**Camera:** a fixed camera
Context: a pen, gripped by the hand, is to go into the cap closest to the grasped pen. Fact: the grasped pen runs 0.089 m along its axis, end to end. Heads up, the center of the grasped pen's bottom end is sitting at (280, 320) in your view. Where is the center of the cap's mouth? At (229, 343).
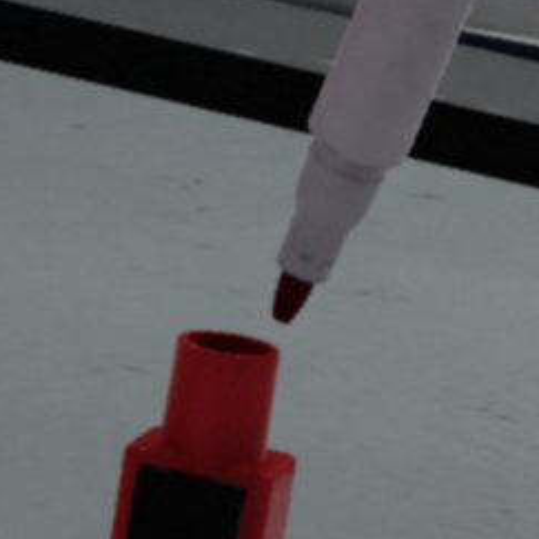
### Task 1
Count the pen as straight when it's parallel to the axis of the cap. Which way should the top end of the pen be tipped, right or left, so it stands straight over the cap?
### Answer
It should be tipped left.
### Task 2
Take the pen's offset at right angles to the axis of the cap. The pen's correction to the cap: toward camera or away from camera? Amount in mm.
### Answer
Toward camera, 2 mm.
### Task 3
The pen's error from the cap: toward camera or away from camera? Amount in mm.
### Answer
Away from camera, 2 mm.
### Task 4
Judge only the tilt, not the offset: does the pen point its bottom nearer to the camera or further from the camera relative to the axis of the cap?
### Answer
Further
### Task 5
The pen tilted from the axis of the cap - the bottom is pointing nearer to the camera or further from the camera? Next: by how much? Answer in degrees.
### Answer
Further, 11.2 degrees
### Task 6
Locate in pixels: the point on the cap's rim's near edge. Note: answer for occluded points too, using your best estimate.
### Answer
(227, 352)
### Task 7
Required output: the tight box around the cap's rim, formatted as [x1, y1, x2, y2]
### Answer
[187, 332, 270, 355]
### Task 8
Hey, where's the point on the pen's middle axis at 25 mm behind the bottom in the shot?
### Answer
(384, 74)
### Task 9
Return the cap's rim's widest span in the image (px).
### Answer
84 px
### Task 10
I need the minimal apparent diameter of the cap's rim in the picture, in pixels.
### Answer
18 px
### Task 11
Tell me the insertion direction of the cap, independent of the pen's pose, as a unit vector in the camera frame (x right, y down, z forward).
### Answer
[-0.16, 0.96, 0.24]
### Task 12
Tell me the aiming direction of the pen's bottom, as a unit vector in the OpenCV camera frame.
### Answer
[-0.36, 0.84, 0.41]
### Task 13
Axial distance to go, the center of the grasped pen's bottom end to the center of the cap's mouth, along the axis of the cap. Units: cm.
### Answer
0.2 cm
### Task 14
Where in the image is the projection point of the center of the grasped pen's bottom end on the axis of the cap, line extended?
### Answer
(233, 317)
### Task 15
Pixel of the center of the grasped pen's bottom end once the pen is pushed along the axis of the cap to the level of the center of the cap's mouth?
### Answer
(276, 346)
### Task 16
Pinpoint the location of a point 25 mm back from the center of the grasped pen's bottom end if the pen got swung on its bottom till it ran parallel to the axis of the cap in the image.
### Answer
(325, 43)
